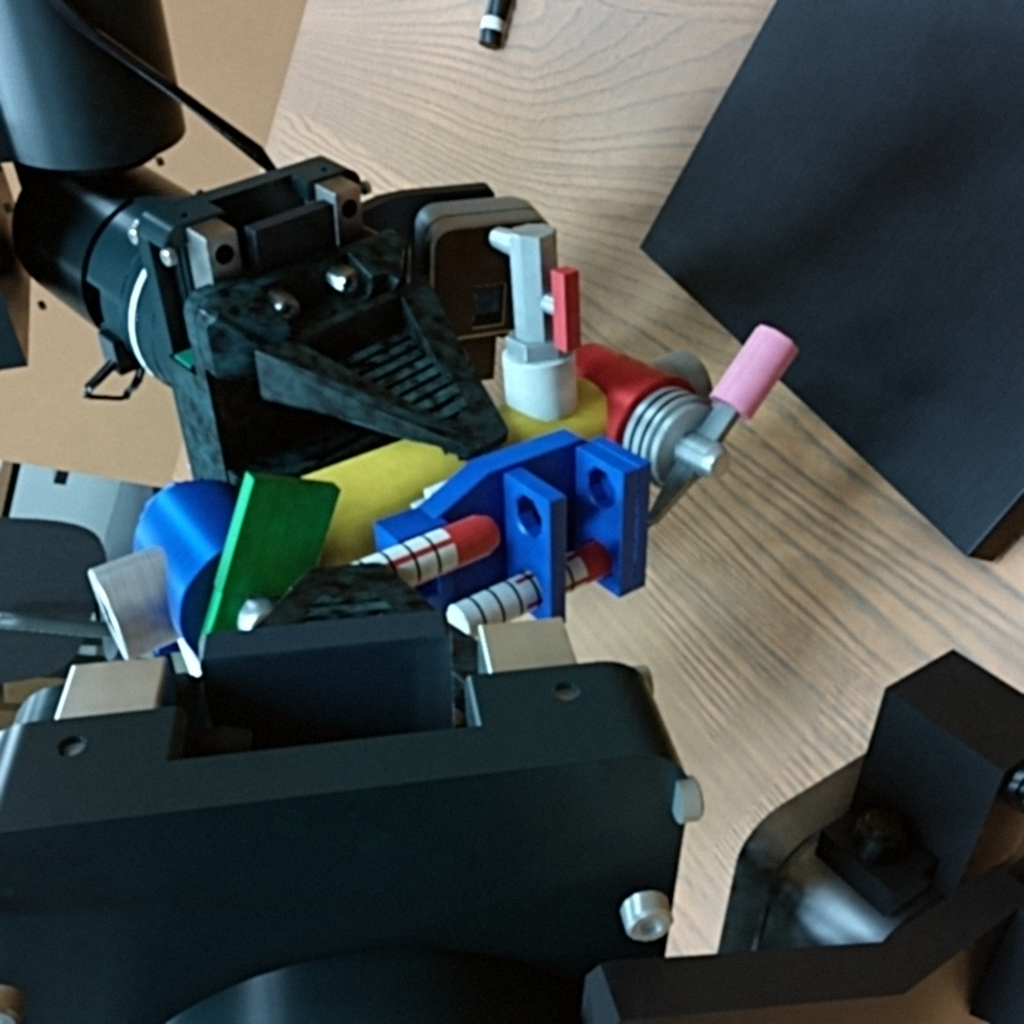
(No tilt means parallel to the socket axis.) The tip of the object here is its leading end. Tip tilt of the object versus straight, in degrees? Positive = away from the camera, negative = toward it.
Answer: +3.3°

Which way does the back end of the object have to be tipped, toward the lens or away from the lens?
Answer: Away from the lens

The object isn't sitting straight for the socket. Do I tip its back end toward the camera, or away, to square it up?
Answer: Away

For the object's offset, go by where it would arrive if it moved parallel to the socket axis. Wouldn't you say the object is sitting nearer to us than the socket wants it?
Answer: Yes
